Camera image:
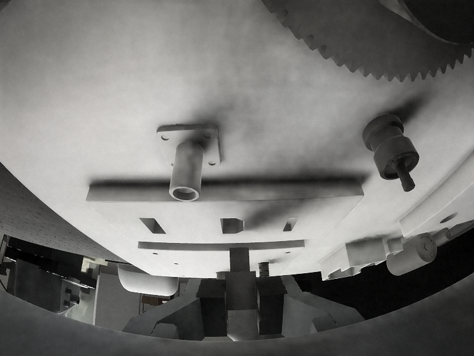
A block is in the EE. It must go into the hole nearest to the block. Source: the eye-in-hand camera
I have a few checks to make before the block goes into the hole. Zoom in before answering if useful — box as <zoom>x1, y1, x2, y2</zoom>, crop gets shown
<zoom>170, 170, 320, 320</zoom>
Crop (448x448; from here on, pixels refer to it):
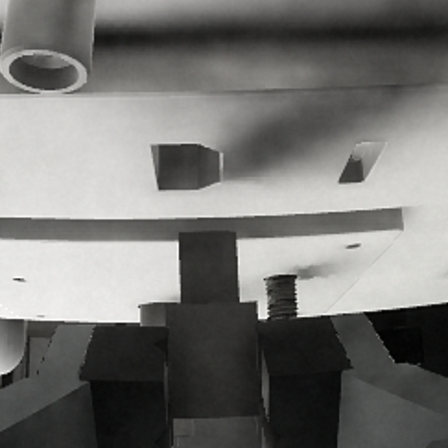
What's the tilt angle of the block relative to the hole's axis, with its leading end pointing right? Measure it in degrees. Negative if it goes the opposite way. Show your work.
Leading end at (207, 237)
20 mm back along its center line: (212, 369)
If it were straight, that would be at (211, 369)
The difference has a component of 1.3 px right
At about 6.99 px/mm, that's 1.3 / 6.99 = 0.2 mm
Its rear end leans asin(0.2 / 20) = 1° that way, so its leading end points left
Answer: -1
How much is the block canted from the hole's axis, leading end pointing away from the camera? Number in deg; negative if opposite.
-10
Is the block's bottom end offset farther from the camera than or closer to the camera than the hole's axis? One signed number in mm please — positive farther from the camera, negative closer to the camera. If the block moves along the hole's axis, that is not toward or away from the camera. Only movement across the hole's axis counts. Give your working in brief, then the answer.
Leading end at (207, 237), hole at (187, 169)
Gap along the axis ≈ 9.9 mm
Pushed straight in, it lands at (205, 177)
Its miss has a component of 8.0 px farther from the camera
Scale that way ≈ 2.37 px/mm
Offset = 8.0 / 2.37 = 3.4 mm
Answer: +3.4
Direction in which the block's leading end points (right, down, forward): [-0.03, -0.91, 0.42]
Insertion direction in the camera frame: [-0.03, -0.83, 0.56]
